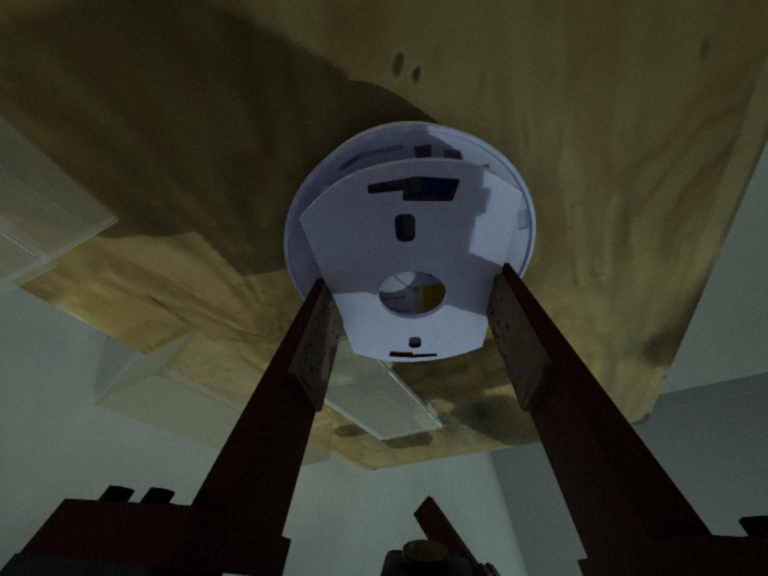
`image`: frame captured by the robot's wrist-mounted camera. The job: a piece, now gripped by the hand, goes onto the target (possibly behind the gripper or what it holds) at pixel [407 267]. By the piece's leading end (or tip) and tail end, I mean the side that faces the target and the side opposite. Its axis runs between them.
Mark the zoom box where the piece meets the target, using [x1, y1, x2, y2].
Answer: [180, 60, 590, 470]
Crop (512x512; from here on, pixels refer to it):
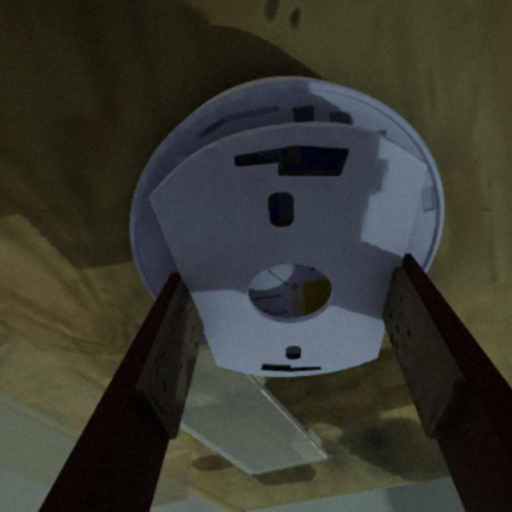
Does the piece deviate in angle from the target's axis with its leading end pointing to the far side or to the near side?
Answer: Near side
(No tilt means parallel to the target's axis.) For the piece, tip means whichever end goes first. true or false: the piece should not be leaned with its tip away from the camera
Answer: false
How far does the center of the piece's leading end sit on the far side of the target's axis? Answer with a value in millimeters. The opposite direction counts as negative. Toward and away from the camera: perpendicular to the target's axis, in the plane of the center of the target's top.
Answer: 4.1
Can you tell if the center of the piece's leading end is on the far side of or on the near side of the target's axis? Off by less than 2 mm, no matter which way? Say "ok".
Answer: Far side
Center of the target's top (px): [284, 258]
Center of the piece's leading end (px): [288, 291]
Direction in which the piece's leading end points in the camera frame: [0.05, -0.70, 0.71]
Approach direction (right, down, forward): [-0.01, -0.63, 0.78]
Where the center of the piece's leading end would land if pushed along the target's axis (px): [284, 268]
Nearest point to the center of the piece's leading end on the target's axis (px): [287, 281]
